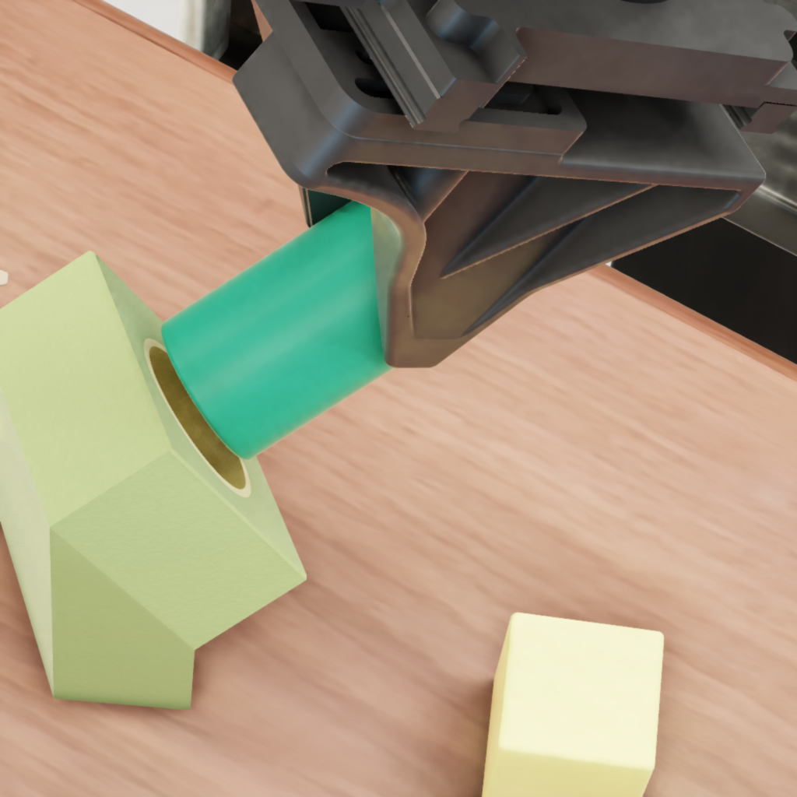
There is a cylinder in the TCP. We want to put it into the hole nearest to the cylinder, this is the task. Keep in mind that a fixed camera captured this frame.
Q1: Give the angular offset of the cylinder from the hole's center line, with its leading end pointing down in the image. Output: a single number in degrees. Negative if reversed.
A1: -1
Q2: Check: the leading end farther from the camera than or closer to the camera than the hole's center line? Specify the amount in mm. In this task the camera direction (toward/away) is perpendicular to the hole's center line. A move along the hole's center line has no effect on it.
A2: Farther, 2.0 mm
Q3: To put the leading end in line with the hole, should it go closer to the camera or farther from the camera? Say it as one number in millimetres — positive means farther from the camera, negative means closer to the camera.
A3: -2.0
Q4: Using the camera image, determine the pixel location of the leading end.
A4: (203, 392)
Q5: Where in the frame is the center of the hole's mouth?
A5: (197, 417)
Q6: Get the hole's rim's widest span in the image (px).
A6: 169 px
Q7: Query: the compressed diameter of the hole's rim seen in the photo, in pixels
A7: 35 px
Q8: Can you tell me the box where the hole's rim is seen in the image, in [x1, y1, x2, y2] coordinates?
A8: [149, 346, 245, 489]
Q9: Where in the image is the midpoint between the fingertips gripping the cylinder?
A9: (370, 299)
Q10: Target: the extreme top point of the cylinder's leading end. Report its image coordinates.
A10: (160, 323)
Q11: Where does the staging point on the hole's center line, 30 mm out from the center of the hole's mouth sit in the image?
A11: (334, 329)
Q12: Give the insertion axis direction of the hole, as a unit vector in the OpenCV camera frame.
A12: [-0.84, 0.53, 0.14]
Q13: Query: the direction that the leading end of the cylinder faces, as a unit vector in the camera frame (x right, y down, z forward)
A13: [-0.85, 0.52, 0.12]
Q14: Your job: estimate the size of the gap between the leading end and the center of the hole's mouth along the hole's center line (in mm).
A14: 3.0 mm
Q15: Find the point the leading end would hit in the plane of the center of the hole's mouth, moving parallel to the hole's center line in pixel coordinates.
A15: (190, 401)
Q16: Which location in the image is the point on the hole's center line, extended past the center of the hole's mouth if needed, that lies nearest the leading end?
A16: (211, 408)
